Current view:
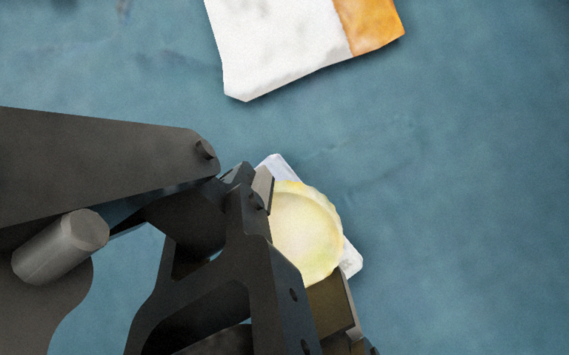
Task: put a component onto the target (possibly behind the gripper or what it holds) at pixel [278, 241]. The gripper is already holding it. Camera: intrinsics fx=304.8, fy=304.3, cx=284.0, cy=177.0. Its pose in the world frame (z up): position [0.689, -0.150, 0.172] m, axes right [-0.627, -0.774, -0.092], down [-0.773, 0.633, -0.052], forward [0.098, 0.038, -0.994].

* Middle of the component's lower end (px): (285, 230)
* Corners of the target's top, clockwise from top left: (196, 215), (270, 154), (365, 269), (285, 332)
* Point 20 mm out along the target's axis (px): (272, 249)
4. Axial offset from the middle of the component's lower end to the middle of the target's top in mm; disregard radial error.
Unclear when looking along the axis: about 10 to 26 mm. A look from the side would settle it.
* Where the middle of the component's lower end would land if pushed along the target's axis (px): (288, 225)
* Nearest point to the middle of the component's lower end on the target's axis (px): (273, 248)
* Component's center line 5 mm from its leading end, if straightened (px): (284, 231)
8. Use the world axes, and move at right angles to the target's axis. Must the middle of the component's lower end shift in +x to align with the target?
No
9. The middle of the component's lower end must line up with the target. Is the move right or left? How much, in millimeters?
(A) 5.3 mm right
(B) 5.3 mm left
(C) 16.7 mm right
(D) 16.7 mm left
B
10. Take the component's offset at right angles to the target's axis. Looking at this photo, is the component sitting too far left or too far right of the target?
It's sitting too far right.
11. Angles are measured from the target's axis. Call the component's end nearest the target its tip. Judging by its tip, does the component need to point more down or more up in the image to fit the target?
down
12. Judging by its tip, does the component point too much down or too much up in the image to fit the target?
up
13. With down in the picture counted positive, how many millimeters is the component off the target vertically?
-7.9 mm
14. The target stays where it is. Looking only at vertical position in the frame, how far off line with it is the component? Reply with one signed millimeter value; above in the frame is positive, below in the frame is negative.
+7.9 mm
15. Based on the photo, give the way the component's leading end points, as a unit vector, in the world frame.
[0.32, -0.25, -0.91]
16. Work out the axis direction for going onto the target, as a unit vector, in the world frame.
[0.00, 0.00, -1.00]
